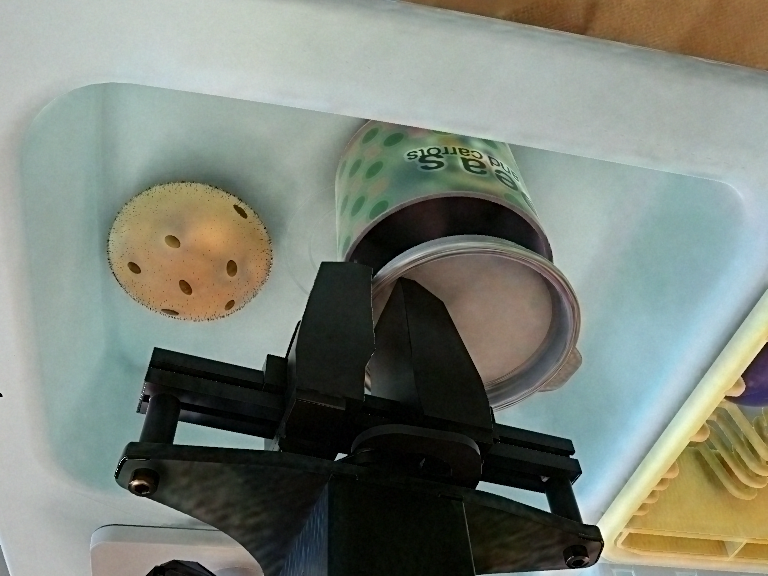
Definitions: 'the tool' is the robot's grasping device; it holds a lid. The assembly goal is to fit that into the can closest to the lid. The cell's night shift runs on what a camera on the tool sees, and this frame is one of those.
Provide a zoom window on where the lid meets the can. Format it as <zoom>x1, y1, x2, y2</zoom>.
<zoom>170, 10, 620, 460</zoom>
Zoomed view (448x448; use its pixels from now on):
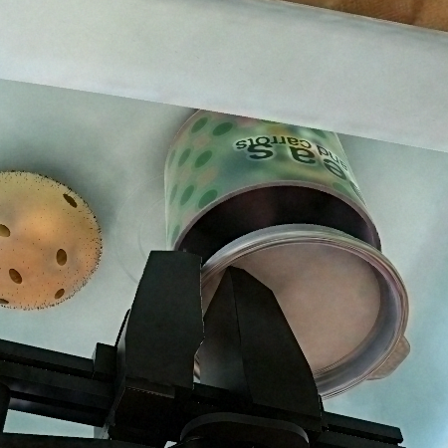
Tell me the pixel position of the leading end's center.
(287, 307)
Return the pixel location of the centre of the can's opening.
(275, 272)
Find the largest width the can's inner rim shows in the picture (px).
204 px
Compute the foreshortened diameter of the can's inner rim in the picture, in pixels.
155 px
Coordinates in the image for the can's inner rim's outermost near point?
(256, 189)
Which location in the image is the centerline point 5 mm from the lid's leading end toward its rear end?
(290, 319)
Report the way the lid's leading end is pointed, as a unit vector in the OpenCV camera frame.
[-0.06, -0.62, 0.78]
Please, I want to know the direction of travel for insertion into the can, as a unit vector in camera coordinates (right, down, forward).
[-0.07, -0.64, 0.77]
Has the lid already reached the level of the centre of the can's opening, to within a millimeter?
No
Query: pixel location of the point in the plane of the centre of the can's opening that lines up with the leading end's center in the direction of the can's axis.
(282, 285)
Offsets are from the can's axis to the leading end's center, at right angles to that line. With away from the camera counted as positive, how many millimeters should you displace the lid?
-5 mm
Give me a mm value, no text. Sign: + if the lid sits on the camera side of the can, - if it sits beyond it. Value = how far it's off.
-5
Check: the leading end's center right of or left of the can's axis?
Right
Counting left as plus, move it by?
1 mm
